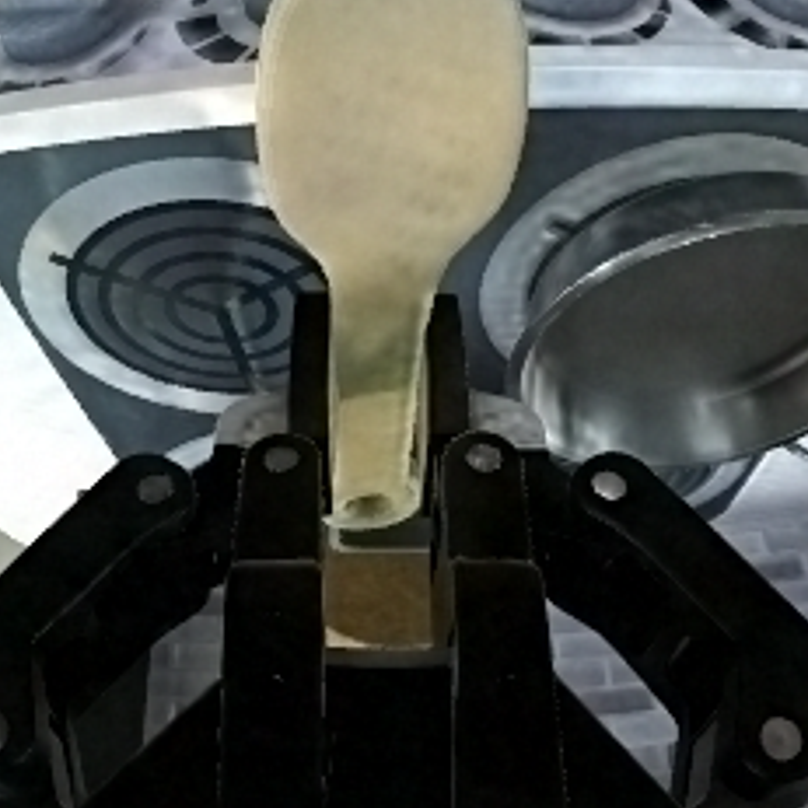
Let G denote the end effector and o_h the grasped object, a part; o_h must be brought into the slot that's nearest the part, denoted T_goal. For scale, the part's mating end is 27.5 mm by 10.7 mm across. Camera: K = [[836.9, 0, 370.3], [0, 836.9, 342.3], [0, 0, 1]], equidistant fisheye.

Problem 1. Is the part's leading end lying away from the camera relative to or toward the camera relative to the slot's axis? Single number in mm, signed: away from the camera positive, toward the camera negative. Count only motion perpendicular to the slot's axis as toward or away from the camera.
+1.3

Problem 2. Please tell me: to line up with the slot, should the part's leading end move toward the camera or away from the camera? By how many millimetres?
Toward, 1.3 mm

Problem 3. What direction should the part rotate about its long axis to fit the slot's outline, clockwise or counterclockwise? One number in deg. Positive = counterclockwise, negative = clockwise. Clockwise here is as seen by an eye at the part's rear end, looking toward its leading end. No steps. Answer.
-7

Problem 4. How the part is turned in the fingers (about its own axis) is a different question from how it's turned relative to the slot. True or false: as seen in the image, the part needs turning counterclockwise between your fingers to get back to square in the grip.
False

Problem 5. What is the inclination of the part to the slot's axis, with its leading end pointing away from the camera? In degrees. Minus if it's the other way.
-4

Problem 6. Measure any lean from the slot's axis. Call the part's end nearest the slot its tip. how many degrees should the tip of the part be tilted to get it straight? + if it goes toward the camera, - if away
-4°
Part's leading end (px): [365, 514]
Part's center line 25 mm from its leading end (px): [368, 467]
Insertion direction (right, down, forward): [-0.03, 0.57, 0.82]
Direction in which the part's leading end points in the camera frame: [-0.04, 0.62, 0.78]
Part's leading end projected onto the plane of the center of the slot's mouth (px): [365, 515]
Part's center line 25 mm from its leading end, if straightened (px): [368, 473]
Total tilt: 4°
